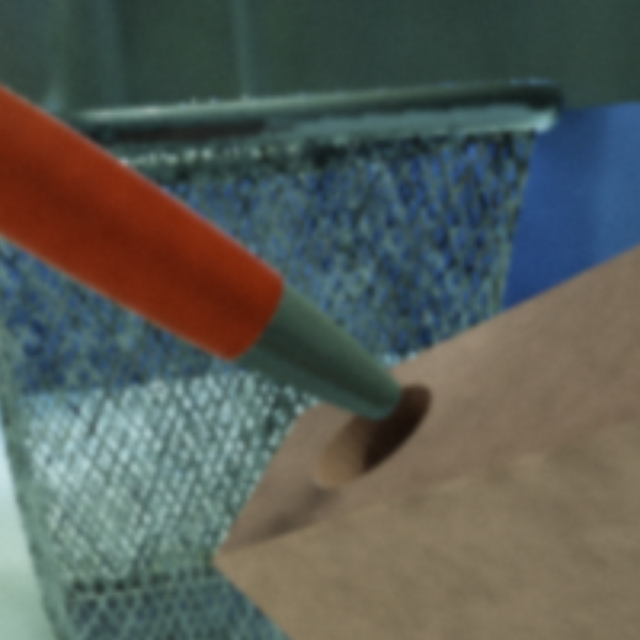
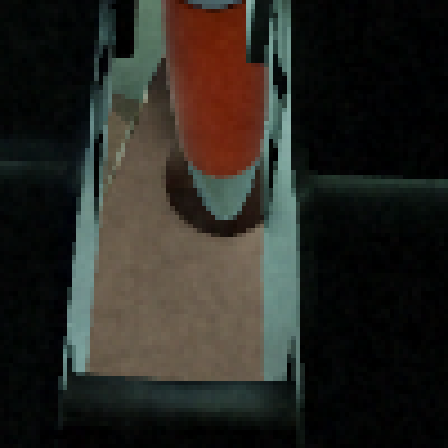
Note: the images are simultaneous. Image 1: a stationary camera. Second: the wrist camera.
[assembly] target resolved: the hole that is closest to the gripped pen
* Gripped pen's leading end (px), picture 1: (388, 402)
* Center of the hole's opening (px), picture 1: (369, 435)
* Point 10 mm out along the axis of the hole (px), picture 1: (305, 369)
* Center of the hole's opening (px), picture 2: (221, 178)
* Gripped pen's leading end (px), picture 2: (225, 204)
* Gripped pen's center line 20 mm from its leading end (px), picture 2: (221, 128)
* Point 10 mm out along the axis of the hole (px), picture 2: (236, 154)
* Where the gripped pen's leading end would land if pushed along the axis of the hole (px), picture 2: (222, 208)
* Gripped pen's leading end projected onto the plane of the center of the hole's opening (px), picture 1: (401, 415)
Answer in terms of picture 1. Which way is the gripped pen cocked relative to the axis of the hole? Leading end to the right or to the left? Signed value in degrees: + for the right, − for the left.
13
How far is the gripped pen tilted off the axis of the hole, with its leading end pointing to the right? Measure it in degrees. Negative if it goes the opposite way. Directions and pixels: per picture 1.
13
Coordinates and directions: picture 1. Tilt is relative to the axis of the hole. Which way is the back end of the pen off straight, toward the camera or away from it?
Toward the camera, by 8°.
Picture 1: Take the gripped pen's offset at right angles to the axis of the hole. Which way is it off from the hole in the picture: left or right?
Right
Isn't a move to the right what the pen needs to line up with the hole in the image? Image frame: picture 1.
No
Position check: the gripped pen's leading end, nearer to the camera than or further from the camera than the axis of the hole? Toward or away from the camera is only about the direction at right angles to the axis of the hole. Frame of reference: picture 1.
Nearer
